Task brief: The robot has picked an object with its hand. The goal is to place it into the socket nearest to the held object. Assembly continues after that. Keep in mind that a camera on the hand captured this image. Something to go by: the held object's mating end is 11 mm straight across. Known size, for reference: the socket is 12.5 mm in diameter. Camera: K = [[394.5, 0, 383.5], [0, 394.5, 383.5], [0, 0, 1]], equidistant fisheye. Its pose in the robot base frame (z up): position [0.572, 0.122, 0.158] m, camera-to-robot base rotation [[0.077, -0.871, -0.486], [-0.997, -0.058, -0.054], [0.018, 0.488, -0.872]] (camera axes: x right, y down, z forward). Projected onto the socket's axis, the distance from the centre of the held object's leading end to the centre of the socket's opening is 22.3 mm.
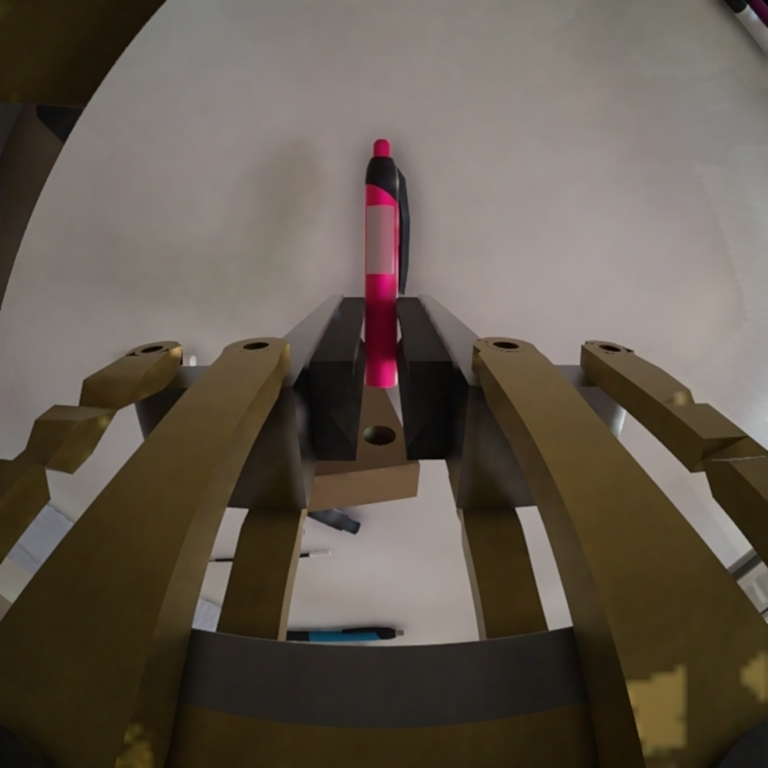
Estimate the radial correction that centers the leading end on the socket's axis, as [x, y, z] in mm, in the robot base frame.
[0.0, 0.2, -0.3]
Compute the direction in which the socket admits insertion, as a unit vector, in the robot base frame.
[-1.00, -0.06, 0.00]
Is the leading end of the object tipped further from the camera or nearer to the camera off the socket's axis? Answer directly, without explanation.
Nearer
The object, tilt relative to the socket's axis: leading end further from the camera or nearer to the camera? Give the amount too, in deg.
15 degrees nearer
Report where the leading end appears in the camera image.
(380, 383)
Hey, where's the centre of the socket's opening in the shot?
(379, 435)
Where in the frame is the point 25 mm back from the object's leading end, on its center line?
(381, 310)
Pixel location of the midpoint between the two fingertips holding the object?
(380, 327)
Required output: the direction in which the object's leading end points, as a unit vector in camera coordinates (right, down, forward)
[0.00, 0.97, 0.25]
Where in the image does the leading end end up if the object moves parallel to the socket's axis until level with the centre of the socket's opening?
(379, 435)
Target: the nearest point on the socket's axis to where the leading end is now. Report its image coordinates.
(380, 382)
